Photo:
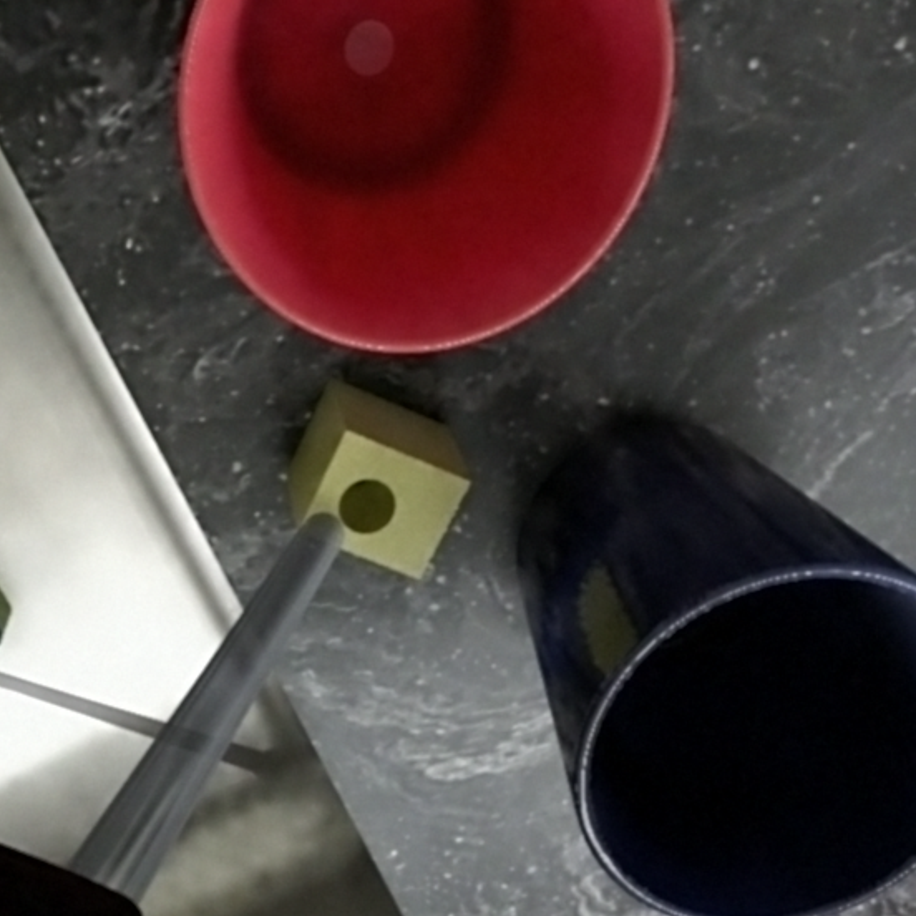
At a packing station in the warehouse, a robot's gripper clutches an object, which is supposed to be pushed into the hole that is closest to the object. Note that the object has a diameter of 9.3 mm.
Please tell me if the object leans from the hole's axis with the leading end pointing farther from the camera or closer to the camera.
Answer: Farther
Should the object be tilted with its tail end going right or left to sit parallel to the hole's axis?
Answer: Right
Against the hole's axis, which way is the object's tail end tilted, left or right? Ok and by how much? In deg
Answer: Left, 10.1 degrees
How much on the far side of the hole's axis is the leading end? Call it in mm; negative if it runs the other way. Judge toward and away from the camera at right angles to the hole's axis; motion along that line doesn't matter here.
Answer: 2
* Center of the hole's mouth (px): (367, 506)
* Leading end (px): (323, 533)
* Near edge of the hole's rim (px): (360, 480)
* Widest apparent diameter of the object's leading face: 44 px
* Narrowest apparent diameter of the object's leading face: 43 px
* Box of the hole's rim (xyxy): [338, 479, 395, 534]
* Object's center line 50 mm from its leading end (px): (284, 594)
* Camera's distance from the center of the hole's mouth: 34.3 cm
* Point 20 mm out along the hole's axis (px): (377, 541)
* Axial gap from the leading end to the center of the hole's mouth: 2 mm
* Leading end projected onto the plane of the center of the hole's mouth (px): (322, 529)
